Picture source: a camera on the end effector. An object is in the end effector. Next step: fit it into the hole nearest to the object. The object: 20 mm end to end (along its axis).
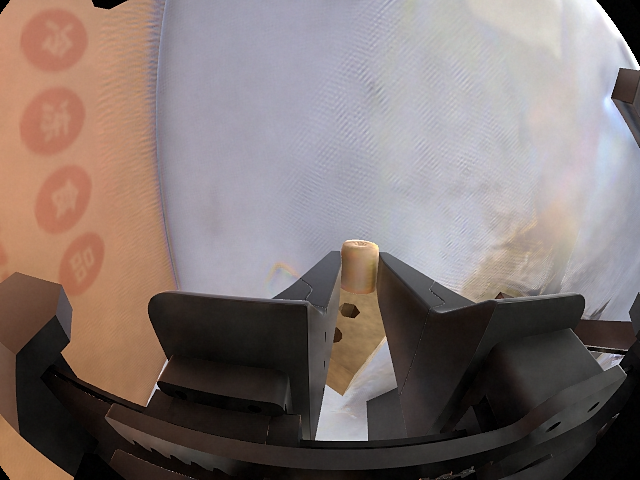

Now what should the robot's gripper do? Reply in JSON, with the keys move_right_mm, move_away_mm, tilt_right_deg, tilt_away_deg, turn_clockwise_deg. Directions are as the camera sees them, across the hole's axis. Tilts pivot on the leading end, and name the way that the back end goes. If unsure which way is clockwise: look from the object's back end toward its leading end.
{"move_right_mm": -7.1, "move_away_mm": 1.4, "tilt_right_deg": 12, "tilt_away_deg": -7, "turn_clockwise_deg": 0}
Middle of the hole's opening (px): (326, 331)
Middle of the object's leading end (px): (356, 287)
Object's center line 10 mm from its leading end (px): (358, 265)
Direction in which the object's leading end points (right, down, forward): [-0.01, 0.93, 0.36]
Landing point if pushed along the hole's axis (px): (338, 338)
